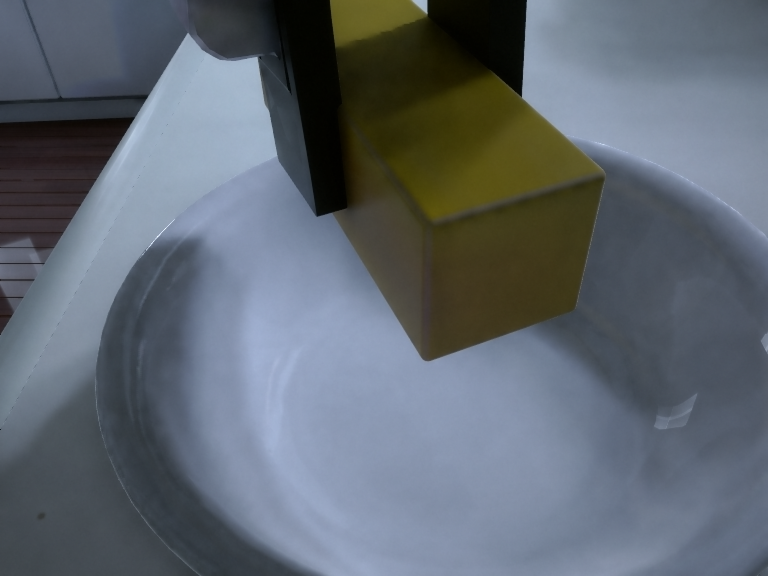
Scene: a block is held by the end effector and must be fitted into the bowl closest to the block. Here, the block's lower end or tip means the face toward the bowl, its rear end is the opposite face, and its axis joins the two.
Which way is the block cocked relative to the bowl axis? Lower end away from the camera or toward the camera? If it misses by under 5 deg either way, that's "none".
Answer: none
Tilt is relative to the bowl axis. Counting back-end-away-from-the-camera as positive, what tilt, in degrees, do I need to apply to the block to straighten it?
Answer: 2 degrees
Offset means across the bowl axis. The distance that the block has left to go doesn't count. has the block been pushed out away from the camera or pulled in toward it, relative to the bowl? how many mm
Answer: pushed out away from the camera, 7.4 mm
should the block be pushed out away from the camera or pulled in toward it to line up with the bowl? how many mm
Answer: pulled in toward the camera, 7.4 mm
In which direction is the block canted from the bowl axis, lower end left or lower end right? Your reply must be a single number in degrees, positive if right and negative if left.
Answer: -2
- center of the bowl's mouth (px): [453, 294]
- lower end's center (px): [394, 191]
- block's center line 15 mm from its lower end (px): [393, 121]
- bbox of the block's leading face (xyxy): [263, 80, 578, 366]
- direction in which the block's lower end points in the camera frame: [0.02, 0.72, 0.70]
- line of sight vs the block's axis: 53 deg
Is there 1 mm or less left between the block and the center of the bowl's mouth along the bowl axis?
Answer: no
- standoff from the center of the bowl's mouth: 19.5 mm
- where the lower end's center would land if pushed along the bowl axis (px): [397, 270]
